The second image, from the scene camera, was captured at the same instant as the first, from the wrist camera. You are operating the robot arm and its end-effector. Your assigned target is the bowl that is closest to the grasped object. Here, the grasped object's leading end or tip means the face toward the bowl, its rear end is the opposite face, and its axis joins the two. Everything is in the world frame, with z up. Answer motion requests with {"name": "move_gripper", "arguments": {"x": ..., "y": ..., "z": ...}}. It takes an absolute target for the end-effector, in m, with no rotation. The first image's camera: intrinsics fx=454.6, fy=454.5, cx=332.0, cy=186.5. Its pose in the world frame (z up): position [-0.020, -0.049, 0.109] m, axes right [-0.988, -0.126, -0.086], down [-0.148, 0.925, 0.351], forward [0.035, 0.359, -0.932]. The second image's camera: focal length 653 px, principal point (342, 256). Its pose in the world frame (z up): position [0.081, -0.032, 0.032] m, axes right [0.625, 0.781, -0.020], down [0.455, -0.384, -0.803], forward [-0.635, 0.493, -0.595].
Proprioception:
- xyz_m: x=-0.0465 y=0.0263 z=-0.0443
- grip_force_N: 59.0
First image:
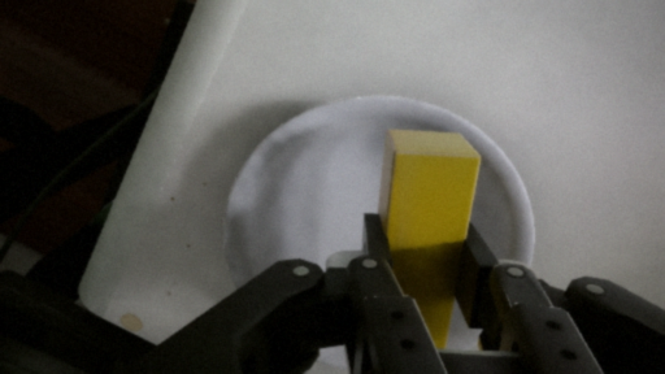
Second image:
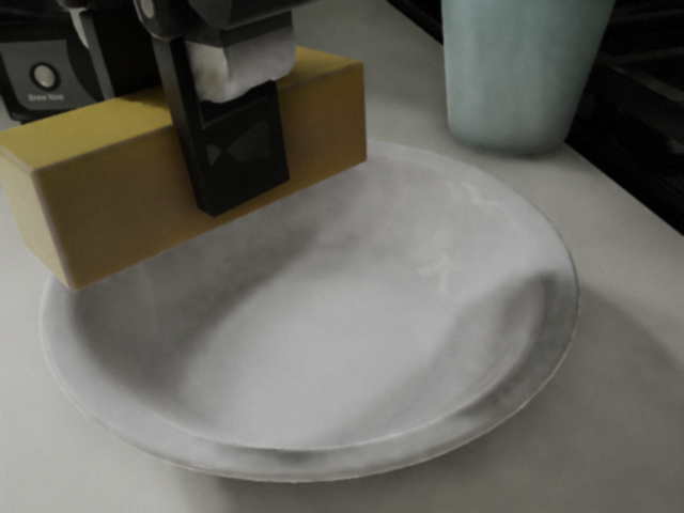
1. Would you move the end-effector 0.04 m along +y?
{"name": "move_gripper", "arguments": {"x": -0.0465, "y": 0.0663, "z": -0.0443}}
